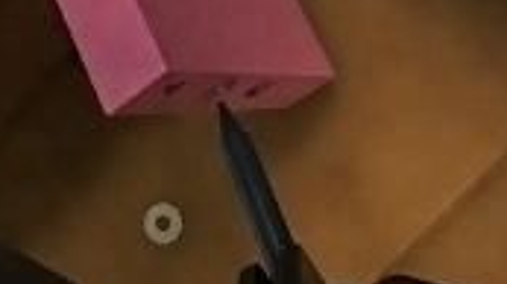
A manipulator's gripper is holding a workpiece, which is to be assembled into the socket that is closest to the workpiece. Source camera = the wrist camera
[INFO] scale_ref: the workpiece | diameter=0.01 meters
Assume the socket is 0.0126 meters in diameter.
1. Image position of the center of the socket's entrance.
[219, 89]

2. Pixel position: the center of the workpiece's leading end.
[220, 102]

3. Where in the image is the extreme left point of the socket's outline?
[202, 97]

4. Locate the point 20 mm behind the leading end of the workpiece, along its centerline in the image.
[241, 155]

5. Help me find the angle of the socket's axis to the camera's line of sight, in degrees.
74

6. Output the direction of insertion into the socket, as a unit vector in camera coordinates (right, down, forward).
[-0.41, -0.89, 0.20]

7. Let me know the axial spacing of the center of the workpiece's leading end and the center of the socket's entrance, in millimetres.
5

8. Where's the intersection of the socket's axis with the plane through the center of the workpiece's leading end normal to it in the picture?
[226, 103]

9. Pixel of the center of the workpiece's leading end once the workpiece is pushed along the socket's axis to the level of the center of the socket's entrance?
[213, 88]

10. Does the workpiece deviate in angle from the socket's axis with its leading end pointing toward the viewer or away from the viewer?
Away

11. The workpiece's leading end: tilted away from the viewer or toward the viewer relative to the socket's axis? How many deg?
13° away

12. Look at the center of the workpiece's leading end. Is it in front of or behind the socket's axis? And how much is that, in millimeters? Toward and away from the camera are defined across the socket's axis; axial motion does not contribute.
Unclear from this view: somewhere between 9 mm in front and 6 mm behind. I'd look again from closer, or from another side.

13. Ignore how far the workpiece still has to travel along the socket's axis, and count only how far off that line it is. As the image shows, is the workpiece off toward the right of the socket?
No

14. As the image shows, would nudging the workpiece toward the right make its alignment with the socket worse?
No

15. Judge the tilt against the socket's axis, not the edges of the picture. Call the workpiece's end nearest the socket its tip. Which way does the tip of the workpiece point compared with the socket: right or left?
Right
